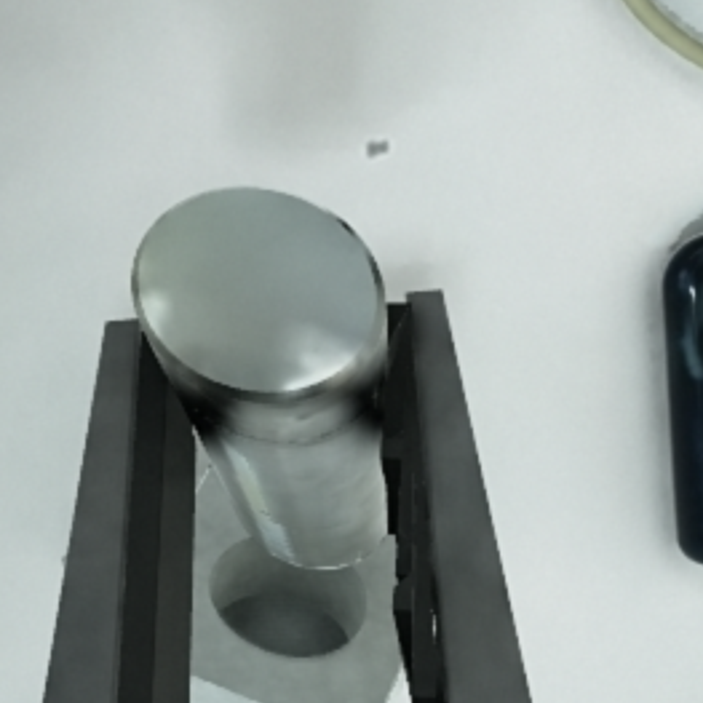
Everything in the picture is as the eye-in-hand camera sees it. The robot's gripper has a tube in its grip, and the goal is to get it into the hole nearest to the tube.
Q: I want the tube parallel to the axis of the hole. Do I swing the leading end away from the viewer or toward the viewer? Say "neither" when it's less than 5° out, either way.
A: Toward

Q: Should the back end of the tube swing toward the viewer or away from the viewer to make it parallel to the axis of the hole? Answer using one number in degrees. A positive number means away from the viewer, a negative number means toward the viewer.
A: 22

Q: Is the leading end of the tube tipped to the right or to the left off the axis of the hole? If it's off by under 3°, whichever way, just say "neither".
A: Right

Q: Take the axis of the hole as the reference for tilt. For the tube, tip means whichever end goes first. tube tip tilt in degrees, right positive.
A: 5
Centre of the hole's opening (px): [287, 593]
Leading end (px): [312, 501]
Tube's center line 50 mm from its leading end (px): [292, 383]
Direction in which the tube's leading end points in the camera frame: [0.10, 0.30, 0.95]
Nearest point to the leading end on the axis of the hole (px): [301, 504]
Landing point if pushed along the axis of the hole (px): [298, 590]
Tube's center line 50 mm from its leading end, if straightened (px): [352, 248]
